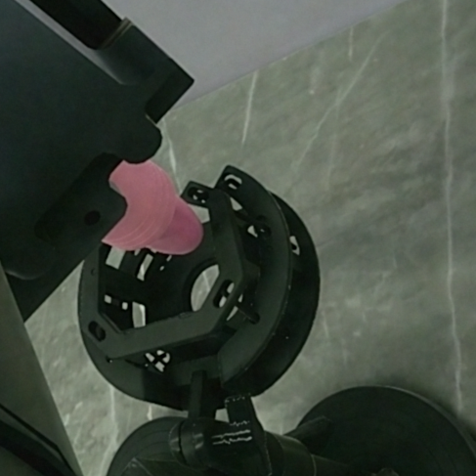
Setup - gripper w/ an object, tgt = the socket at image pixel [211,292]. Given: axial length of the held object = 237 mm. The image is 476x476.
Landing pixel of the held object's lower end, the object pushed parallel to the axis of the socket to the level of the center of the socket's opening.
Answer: (247, 272)
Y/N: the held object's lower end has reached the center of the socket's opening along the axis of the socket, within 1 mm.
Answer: no
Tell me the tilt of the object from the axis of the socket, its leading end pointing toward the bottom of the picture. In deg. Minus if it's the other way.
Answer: -1
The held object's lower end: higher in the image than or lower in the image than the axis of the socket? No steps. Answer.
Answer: higher
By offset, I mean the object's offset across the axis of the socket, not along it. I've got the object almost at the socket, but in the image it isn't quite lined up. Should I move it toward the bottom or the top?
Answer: bottom
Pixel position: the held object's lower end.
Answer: (185, 234)
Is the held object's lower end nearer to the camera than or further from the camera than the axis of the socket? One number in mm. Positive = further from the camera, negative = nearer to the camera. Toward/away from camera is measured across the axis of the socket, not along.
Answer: -11.8
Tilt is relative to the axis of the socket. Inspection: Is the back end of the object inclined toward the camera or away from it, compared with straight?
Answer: The back end is inclined 7° toward the camera.
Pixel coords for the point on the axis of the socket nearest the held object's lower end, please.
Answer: (146, 257)
